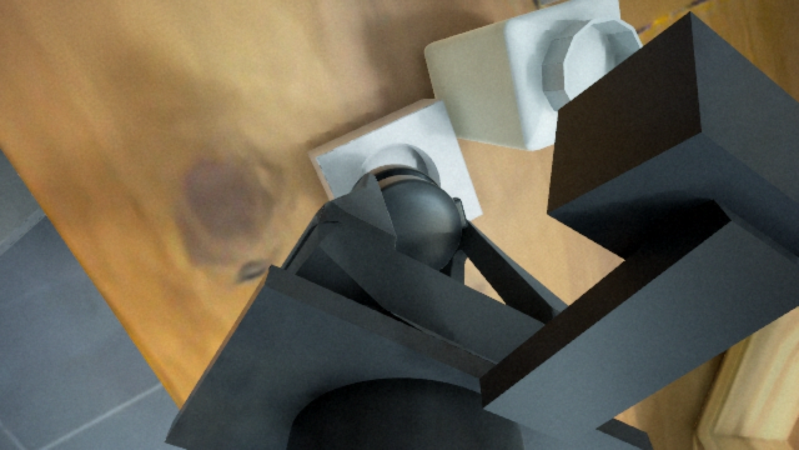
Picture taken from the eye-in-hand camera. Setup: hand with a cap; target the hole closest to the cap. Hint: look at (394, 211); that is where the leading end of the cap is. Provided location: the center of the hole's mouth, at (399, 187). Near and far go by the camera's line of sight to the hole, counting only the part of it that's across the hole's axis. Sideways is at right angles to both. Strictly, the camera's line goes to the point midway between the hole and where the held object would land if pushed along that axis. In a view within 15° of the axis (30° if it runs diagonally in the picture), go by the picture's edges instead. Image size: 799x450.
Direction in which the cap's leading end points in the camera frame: [-0.22, -0.30, 0.93]
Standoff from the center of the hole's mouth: 29.5 mm
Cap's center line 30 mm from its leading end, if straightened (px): (417, 227)
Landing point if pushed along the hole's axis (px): (376, 199)
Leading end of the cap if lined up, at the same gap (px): (420, 198)
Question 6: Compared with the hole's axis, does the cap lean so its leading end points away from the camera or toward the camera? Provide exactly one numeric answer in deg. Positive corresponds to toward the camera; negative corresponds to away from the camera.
-3
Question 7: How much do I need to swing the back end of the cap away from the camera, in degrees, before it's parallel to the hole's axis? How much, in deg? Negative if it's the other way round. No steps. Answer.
+3
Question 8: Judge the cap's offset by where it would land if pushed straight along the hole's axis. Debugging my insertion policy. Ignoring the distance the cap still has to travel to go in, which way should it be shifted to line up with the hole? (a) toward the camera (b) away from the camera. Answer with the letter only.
b
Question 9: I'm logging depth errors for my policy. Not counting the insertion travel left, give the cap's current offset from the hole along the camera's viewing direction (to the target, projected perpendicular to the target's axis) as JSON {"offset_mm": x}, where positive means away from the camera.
{"offset_mm": -7.8}
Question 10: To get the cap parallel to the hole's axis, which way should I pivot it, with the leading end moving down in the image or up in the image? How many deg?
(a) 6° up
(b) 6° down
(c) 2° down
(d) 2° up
b
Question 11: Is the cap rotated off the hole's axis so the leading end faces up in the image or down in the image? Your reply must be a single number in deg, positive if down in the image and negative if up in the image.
-6
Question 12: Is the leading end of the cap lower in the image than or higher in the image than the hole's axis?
Lower
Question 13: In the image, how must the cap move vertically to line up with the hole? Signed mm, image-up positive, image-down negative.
+11.1 mm
